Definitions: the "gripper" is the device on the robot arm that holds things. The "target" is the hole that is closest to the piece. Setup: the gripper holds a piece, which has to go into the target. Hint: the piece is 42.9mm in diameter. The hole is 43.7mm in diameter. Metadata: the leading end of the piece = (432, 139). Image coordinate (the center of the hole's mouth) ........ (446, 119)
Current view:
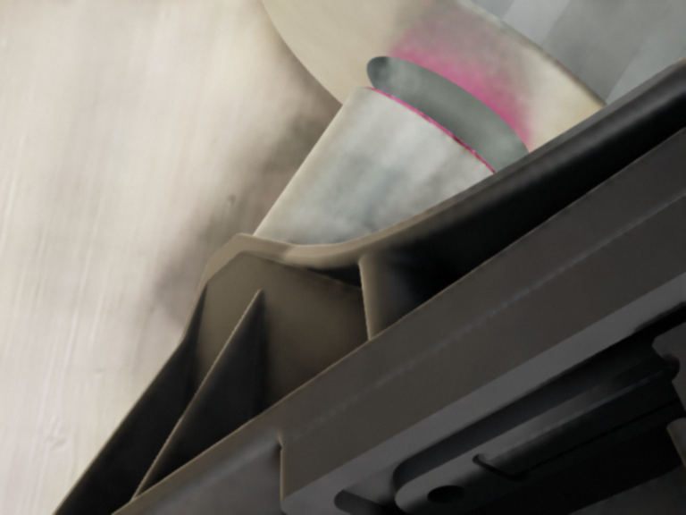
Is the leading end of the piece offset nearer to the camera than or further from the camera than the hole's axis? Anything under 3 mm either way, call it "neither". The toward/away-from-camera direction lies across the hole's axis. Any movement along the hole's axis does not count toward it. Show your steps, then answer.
Leading end at (432, 139), hole at (446, 119)
Gap along the axis ≈ 4.6 mm
Pushed straight in, it lands at (443, 123)
Its miss has a component of 5.0 px further from the camera
Scale that way ≈ 1.34 px/mm
Offset = 5.0 / 1.34 = 3.7 mm
Answer: further
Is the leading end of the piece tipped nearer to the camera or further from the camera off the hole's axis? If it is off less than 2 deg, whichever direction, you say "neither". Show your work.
If it were straight, the piece would be seen about 74° from end-on
It's seen about 81° from end-on
Its rear end leans 81 - 74 = 7° further from the camera, so its leading end points nearer to the camera
Answer: nearer
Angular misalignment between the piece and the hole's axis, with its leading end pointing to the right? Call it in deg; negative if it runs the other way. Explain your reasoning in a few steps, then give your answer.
Leading end at (432, 139)
20 mm back along its center line: (382, 210)
If it were straight, that would be at (384, 210)
The difference has a component of 2.2 px to the left
At about 4.29 px/mm, that's 2.2 / 4.29 = 0.5 mm
Its rear end leans asin(0.5 / 20) = 1° that way, so its leading end points to the right
Answer: +1
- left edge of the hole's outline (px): (366, 66)
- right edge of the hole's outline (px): (526, 173)
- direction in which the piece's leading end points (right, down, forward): [0.58, -0.81, -0.06]
